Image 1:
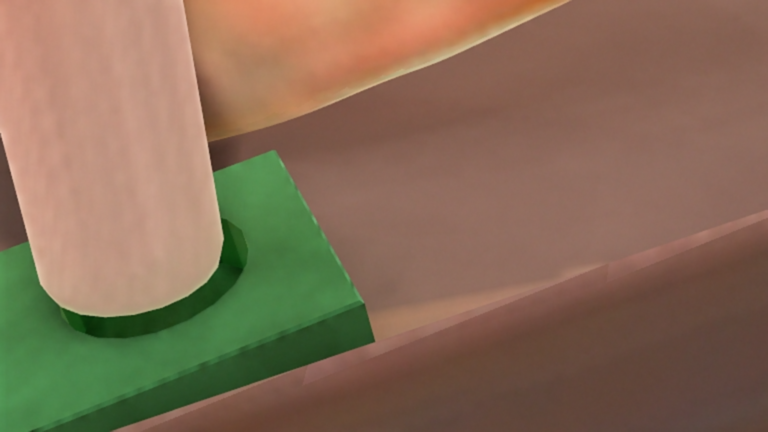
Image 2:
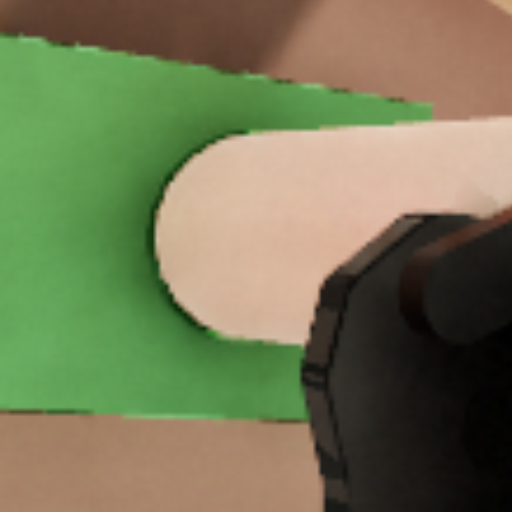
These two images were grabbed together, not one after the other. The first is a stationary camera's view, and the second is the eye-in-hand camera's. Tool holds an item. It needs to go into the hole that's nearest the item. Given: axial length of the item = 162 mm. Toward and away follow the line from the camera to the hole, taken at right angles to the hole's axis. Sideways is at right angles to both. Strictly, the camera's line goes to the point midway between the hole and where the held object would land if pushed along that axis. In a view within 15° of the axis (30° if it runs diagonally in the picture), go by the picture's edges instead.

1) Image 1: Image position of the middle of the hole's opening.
(153, 272)
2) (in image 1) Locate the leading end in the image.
(134, 268)
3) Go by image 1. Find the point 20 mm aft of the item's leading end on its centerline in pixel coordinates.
(114, 176)
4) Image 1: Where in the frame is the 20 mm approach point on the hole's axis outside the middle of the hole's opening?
(120, 189)
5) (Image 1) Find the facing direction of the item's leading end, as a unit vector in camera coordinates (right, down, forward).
[0.08, 0.86, 0.51]
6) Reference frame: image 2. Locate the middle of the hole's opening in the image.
(253, 235)
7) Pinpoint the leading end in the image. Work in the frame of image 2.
(243, 234)
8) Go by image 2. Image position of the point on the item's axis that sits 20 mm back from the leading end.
(313, 237)
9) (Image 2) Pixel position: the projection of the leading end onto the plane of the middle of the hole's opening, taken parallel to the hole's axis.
(236, 233)
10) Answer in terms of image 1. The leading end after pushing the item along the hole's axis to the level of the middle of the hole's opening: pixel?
(138, 278)
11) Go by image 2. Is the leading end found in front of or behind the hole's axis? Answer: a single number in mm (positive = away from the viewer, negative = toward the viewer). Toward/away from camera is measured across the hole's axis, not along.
-3.0
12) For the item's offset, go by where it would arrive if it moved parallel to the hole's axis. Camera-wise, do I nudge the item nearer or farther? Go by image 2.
farther
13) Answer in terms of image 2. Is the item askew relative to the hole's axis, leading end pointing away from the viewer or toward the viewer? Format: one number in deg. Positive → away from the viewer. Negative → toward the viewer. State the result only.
-8
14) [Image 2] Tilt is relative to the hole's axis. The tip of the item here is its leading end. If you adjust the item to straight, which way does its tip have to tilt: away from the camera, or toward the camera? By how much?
Away from the camera, 8 degrees
